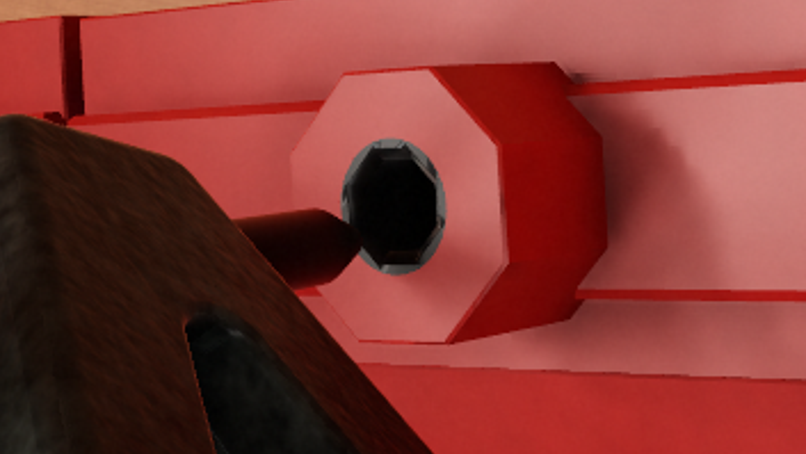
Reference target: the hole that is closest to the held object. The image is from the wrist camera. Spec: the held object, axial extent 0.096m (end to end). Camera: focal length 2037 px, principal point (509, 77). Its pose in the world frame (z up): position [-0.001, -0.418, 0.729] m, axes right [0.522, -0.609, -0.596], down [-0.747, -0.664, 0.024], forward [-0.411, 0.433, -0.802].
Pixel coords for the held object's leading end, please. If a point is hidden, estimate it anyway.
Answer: (350, 241)
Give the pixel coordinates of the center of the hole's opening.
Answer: (392, 206)
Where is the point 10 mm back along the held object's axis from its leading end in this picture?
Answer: (289, 251)
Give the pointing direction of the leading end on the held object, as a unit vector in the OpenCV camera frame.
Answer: [0.38, 0.00, 0.92]
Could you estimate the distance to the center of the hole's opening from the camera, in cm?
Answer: 16.3 cm
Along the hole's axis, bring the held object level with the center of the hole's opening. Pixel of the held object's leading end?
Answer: (365, 239)
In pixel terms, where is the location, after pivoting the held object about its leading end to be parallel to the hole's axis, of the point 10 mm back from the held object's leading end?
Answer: (263, 252)
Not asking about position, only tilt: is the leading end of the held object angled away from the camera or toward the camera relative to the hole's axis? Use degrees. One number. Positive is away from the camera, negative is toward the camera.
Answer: 14
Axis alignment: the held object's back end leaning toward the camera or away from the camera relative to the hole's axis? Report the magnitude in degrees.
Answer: Toward, 14°
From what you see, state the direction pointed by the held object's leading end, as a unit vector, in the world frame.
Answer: [-0.18, 0.17, -0.97]
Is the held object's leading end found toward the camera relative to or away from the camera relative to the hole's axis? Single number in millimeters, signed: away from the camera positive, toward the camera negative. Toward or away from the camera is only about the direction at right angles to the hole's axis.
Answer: 3
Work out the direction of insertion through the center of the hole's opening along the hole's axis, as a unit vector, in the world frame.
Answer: [0.00, 0.00, -1.00]
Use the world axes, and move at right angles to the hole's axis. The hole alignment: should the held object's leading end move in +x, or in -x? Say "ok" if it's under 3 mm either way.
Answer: +x
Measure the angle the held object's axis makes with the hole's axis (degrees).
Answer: 14°
